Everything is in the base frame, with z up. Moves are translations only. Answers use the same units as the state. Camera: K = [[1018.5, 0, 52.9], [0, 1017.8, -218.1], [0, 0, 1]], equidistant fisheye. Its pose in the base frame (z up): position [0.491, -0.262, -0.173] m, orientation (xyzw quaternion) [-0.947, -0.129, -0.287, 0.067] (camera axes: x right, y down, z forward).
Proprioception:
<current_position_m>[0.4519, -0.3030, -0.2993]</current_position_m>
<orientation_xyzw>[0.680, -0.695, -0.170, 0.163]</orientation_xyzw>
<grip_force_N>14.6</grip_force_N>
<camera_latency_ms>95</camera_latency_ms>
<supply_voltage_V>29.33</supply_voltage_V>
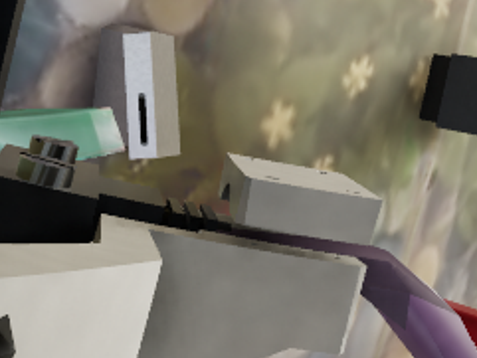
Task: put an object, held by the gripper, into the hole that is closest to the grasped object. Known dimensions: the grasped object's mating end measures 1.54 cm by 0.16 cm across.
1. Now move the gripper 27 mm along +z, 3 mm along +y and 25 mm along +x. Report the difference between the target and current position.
[0.0250, 0.0030, 0.0270]
